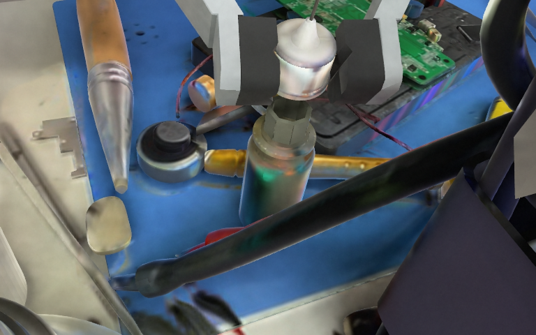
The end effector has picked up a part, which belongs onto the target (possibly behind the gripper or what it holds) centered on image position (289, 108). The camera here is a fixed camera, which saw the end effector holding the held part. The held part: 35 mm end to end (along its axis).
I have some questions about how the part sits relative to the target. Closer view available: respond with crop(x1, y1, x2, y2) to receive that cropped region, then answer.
crop(180, 0, 380, 200)
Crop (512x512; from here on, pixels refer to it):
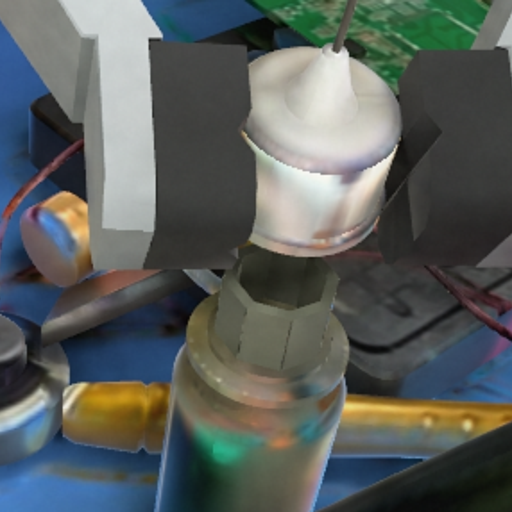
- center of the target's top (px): (281, 278)
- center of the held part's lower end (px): (295, 186)
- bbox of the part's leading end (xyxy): [207, 120, 382, 257]
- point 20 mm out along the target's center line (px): (312, 134)
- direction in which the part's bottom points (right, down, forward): [-0.15, 0.50, 0.85]
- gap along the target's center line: 11 mm
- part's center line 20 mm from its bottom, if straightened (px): (329, 22)
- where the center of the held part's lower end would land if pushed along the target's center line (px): (279, 262)
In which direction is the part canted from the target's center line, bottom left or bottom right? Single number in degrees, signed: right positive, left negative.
-3
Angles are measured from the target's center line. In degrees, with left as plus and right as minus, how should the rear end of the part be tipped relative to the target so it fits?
+3°
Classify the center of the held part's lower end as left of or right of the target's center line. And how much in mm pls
left, 1 mm
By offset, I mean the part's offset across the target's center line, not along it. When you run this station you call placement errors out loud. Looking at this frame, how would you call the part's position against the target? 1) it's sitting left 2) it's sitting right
1
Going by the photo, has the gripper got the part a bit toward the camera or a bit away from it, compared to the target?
A bit away from the camera, 3 mm.
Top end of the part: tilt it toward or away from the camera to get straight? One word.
away
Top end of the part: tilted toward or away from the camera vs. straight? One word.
toward
